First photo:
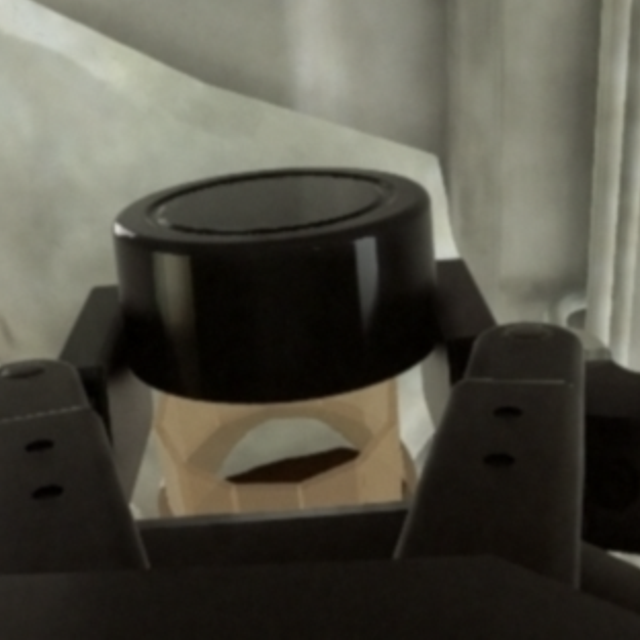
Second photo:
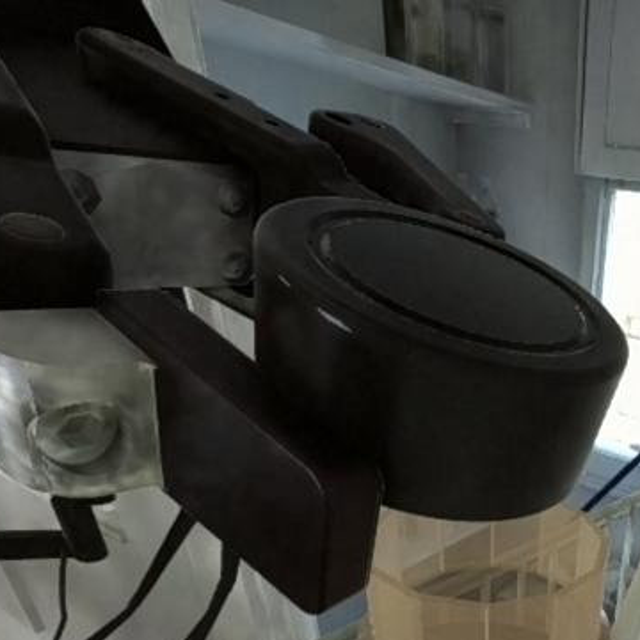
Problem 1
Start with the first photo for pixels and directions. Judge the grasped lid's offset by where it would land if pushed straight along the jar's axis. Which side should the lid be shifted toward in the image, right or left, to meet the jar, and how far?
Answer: Left, 1.9 mm
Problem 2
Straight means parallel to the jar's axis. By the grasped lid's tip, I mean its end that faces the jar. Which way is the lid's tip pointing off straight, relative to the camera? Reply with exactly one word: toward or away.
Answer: toward
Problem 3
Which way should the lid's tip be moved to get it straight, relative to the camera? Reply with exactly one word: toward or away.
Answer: away
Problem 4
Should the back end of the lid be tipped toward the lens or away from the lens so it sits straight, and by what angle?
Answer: Toward the lens, 17.4°
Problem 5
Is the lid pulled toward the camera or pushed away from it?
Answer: pulled
